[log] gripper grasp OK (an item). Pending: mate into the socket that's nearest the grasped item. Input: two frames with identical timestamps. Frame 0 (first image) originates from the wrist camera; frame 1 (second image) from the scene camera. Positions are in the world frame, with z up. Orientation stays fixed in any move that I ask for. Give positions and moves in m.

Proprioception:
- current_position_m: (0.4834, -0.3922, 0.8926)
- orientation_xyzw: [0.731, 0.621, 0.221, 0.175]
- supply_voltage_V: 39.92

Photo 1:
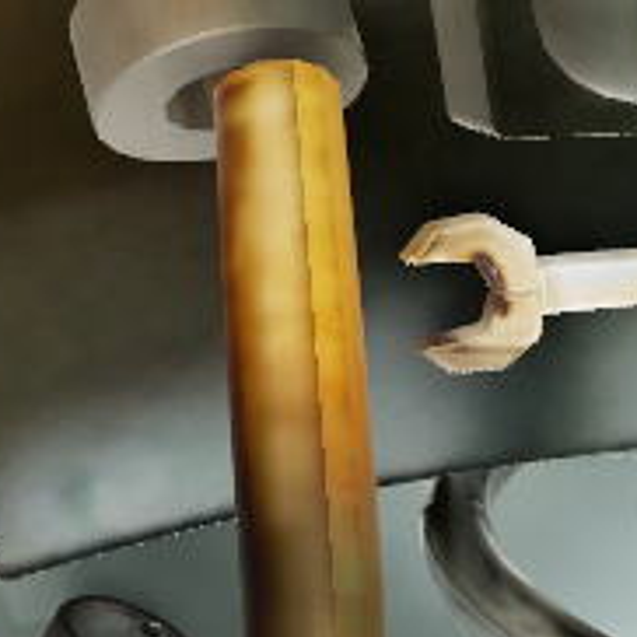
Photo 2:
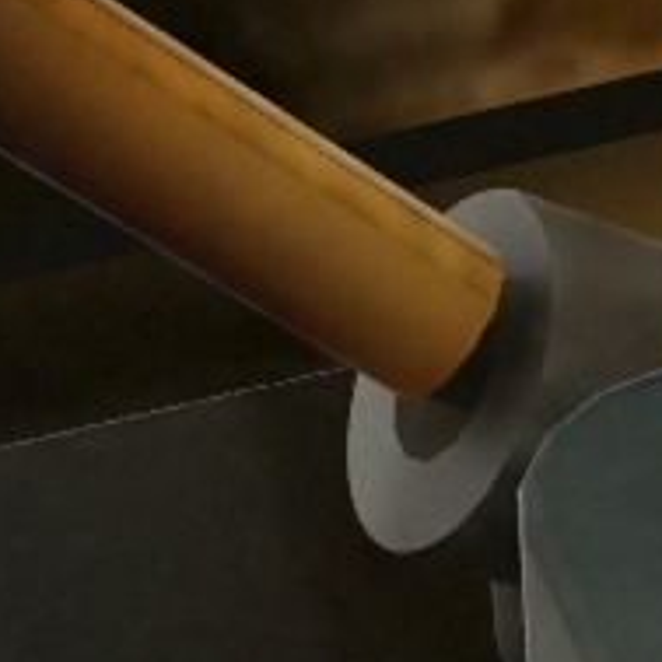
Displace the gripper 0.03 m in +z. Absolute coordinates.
(0.4834, -0.3922, 0.9226)
